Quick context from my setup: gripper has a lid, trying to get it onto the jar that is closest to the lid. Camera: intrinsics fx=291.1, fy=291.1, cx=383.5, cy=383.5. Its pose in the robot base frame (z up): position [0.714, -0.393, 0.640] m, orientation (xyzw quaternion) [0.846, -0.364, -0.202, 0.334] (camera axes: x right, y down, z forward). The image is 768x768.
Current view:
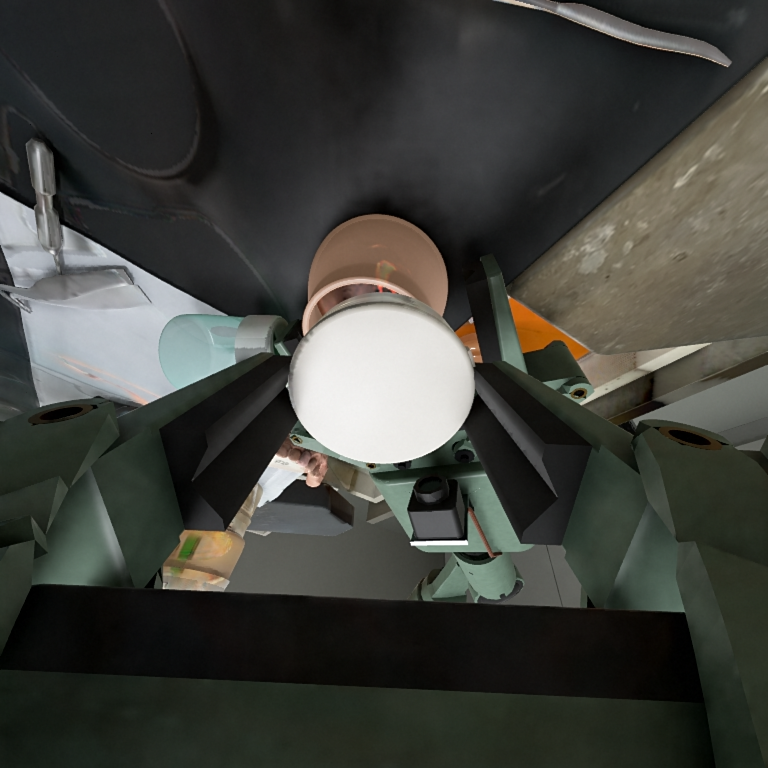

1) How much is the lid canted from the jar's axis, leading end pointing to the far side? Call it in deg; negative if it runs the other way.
16.1
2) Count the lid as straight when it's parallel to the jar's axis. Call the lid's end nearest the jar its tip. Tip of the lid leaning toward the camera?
No
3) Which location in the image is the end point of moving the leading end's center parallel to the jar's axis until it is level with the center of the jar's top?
[385, 352]
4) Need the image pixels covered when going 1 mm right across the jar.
2.7
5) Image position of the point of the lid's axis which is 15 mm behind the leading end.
[381, 392]
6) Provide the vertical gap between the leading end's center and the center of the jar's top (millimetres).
10.6 mm
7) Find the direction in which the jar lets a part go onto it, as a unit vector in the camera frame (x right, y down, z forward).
[0.10, -0.71, 0.70]
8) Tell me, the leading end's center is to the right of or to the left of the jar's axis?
Right
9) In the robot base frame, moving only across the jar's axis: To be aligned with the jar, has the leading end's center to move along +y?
Yes
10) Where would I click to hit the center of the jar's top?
[367, 340]
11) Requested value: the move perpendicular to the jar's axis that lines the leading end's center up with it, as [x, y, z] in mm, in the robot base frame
[-0.5, 8.6, 0.0]
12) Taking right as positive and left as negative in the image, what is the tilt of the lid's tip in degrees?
-1.8°
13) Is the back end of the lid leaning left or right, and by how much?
Right, 1.8°
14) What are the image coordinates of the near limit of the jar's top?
[377, 278]
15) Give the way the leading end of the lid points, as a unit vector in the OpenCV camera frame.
[0.02, -0.50, 0.86]
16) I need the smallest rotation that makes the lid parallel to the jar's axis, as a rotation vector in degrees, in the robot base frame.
[7, -15, 0]
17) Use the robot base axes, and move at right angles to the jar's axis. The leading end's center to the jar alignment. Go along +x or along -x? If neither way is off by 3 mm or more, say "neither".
neither
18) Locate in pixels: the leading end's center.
[382, 371]
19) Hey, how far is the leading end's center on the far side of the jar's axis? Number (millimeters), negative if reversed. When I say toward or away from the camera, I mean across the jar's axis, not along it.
4.1
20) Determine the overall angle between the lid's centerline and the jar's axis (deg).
16.2°
